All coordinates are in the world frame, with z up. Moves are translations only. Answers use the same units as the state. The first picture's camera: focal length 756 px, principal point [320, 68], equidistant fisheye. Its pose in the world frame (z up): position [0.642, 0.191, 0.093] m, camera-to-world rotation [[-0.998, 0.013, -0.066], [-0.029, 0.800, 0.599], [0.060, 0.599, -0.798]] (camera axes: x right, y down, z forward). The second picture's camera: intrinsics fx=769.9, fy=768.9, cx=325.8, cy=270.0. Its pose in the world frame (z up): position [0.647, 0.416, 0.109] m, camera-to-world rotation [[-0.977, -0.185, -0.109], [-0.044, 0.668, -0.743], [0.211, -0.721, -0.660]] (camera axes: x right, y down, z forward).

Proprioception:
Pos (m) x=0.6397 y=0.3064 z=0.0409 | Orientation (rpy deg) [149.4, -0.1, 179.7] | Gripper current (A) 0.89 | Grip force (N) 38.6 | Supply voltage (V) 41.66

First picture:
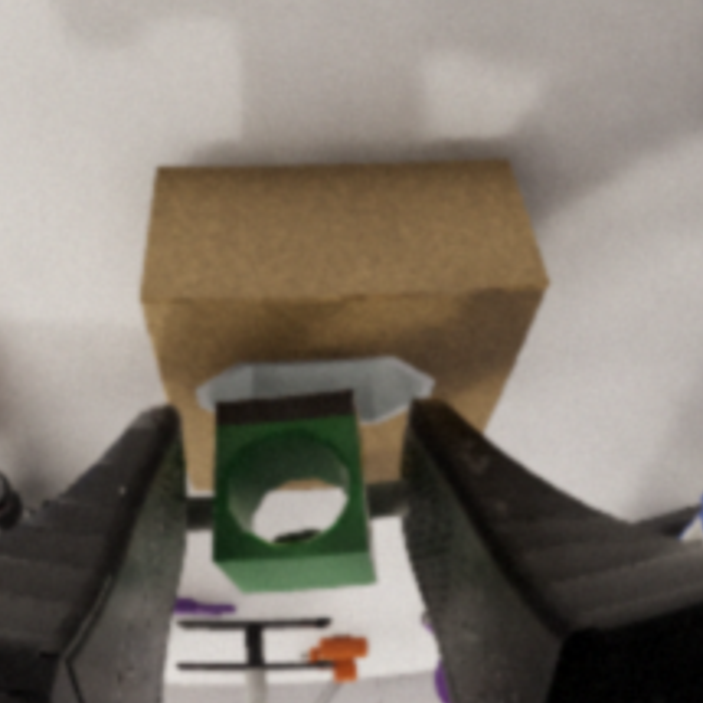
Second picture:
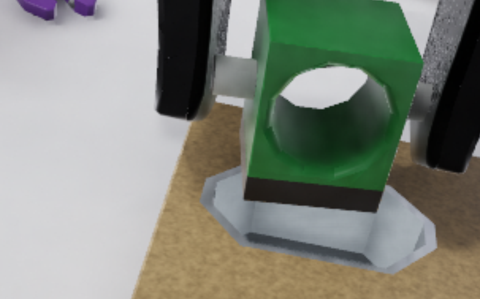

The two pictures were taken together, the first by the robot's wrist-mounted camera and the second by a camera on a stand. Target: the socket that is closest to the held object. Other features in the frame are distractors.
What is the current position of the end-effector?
x=0.6397 y=0.3064 z=0.0409
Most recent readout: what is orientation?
[149.4, -0.1, 179.7]
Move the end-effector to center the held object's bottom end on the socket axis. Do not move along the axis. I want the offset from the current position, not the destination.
x=-0.0041 y=0.0023 z=0.0000
